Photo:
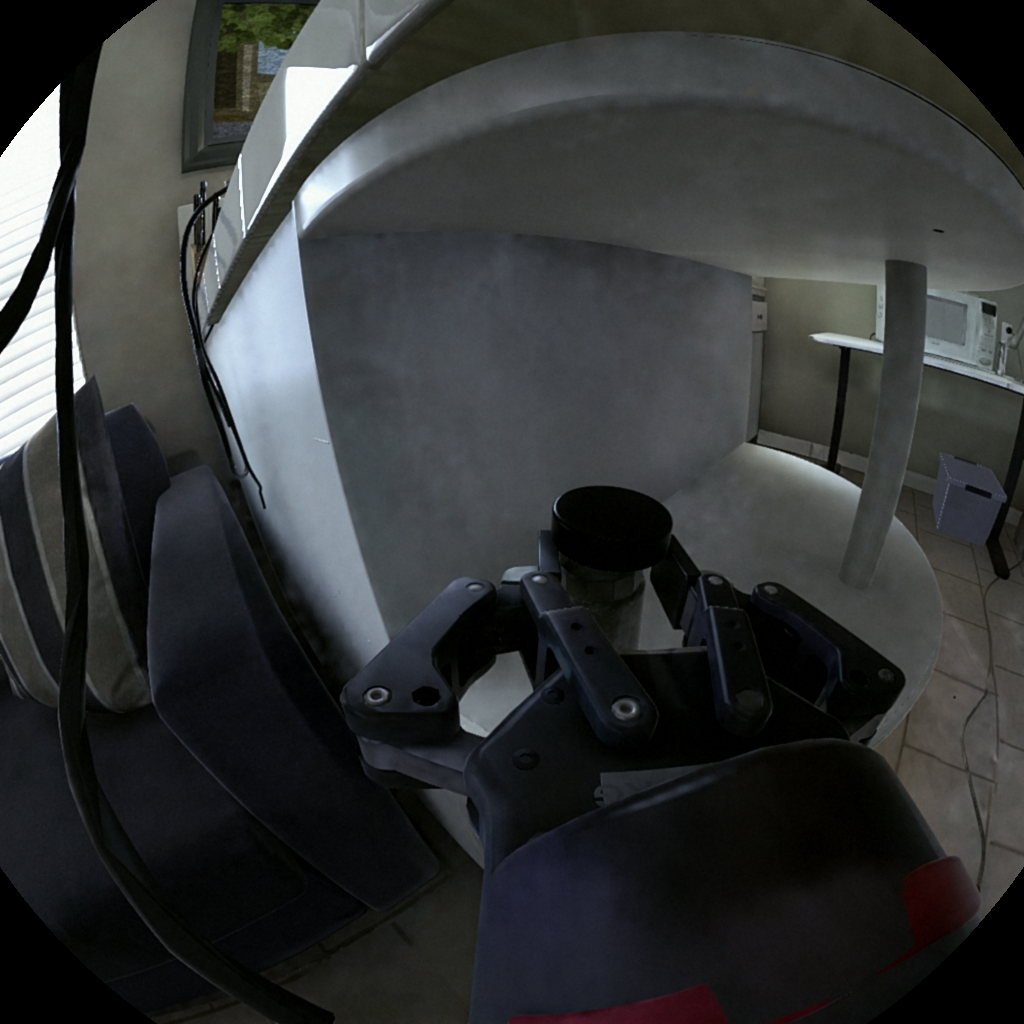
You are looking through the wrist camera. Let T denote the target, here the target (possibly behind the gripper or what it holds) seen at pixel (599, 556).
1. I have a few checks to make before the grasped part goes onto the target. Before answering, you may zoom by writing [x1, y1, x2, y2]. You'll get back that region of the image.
[530, 490, 740, 700]
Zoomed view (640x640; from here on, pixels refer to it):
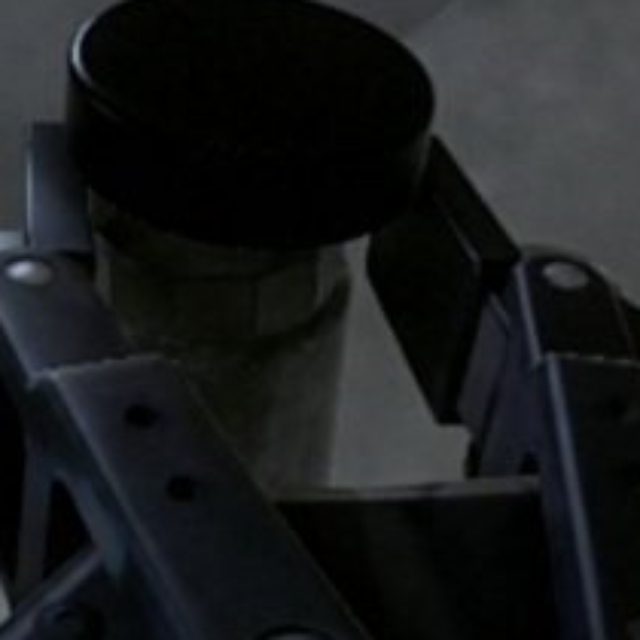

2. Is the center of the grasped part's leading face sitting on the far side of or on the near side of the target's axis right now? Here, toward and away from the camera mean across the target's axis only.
near side

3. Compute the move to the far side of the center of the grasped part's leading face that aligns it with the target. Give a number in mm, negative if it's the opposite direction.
16

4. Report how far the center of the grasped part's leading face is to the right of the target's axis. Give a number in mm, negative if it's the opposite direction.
4

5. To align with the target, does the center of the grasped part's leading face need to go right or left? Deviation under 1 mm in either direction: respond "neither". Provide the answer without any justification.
left

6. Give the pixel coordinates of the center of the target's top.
(210, 202)

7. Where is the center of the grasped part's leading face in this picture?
(242, 145)

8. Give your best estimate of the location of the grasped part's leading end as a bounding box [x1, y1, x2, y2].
[62, 61, 420, 252]

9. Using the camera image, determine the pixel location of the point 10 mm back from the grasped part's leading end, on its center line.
(253, 75)

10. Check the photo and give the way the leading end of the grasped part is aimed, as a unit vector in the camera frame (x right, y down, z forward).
[-0.02, 0.88, 0.47]

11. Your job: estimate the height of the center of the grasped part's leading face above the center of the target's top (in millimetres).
19 mm

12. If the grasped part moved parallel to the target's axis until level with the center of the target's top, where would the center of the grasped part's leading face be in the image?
(239, 271)

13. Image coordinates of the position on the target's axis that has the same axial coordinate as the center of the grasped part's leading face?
(211, 83)

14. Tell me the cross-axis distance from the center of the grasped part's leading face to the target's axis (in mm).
17 mm
